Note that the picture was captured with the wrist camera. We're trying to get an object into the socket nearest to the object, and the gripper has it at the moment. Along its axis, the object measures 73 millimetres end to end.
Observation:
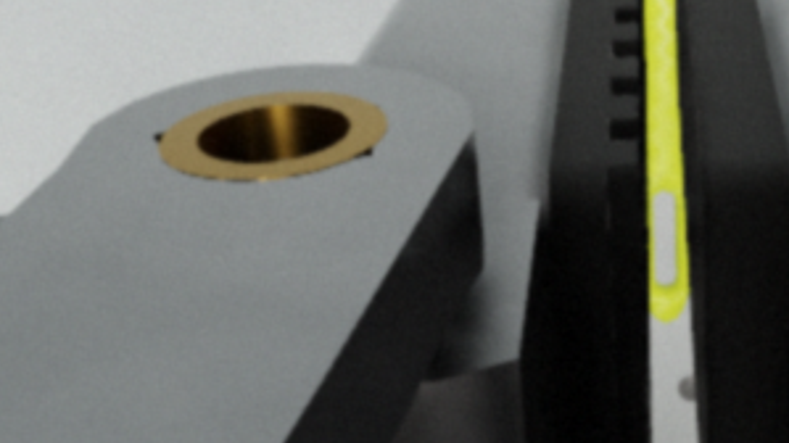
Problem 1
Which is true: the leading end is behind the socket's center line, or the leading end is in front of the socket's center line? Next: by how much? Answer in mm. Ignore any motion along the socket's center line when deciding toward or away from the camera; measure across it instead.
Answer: in front, 0.5 mm
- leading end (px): (666, 320)
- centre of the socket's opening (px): (713, 387)
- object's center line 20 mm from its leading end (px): (661, 91)
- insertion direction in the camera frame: [0.02, 0.88, 0.48]
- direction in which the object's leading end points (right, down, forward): [0.03, 0.87, 0.49]
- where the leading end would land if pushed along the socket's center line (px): (667, 391)
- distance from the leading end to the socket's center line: 3.9 mm
